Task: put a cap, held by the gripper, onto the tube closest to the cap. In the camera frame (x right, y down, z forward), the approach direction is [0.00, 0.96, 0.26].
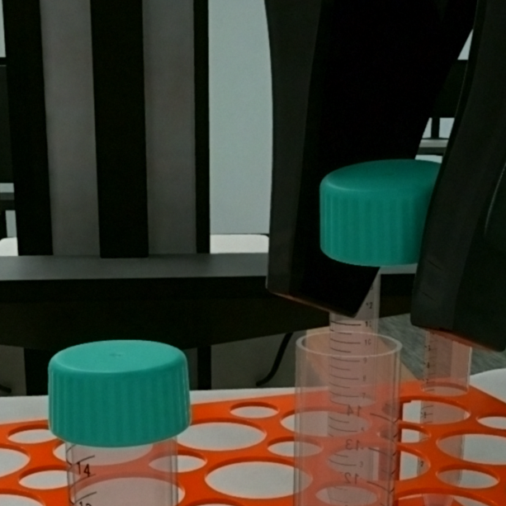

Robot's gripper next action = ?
Tilt the cap's top 4° to the right and 11° away from the viewer, pivoting on its bottom. Shift the cap 0.0057 m to the left and 0.0009 m away from the viewer. Then push it straight on.

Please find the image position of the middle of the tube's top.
[348, 343]

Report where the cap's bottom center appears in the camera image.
[390, 242]

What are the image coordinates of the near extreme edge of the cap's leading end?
[391, 266]

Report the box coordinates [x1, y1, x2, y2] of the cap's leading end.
[320, 221, 461, 267]

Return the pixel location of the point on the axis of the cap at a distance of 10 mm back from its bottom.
[388, 178]

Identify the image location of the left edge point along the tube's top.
[295, 341]

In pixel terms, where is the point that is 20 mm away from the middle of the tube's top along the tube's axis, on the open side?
[353, 217]

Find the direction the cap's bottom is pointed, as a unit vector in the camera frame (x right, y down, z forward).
[0.10, 0.90, 0.42]

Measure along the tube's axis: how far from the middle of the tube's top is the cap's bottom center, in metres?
0.0163 m

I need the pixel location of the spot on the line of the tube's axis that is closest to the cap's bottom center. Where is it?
[352, 241]

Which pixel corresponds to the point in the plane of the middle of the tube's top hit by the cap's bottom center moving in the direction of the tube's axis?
[385, 346]

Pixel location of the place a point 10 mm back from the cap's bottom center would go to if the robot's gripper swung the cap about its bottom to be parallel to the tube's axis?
[393, 176]
